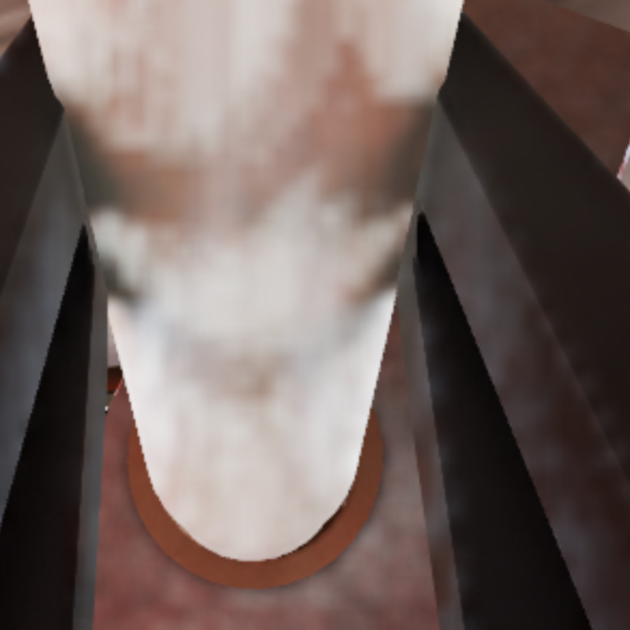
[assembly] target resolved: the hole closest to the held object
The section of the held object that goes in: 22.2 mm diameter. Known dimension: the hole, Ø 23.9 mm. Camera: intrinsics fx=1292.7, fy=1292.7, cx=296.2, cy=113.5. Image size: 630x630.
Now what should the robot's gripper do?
Tilt the held object's rear end 3° to the left and 10° toward the bottom of the picture, pivoting on its leading end. Shift the held object 4 mm toward the top of the picture. Then push it straight in.
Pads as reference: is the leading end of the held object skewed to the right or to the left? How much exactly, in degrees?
0°
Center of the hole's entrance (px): (254,453)
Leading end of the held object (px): (252,474)
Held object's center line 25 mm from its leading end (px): (252,391)
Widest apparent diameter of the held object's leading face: 173 px
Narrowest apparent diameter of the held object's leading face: 169 px
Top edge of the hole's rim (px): (256,351)
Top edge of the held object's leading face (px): (254,392)
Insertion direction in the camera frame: [0.03, 0.39, 0.92]
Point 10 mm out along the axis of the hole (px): (249,439)
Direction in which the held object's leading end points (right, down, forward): [-0.03, 0.55, 0.84]
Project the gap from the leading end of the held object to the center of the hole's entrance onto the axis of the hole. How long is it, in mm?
Can't tell exactly from nearly end-on: probably 2 to 19 mm. A look from the side would settle it.
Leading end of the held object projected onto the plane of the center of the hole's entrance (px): (257,484)
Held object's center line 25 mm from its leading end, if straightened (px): (235,439)
